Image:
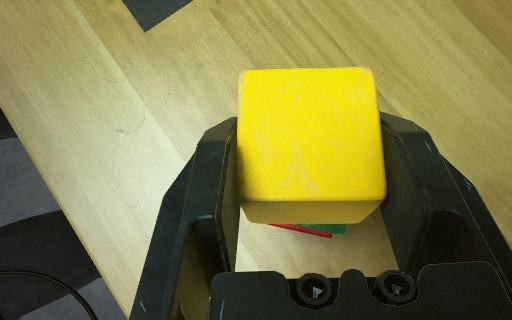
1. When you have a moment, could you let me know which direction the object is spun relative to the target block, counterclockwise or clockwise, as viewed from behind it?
Counterclockwise

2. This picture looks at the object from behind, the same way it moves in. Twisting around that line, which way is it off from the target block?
Counterclockwise.

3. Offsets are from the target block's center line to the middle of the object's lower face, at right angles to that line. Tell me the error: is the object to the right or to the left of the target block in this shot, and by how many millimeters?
To the left, 4.9 millimeters

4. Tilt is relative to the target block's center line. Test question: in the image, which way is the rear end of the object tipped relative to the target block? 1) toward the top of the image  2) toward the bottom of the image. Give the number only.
1

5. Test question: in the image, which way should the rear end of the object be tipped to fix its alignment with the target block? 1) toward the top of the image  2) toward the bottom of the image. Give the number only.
2

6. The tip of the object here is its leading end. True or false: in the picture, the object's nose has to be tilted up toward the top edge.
True

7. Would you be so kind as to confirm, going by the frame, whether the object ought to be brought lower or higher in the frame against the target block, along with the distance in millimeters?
Lower, 1.1 mm
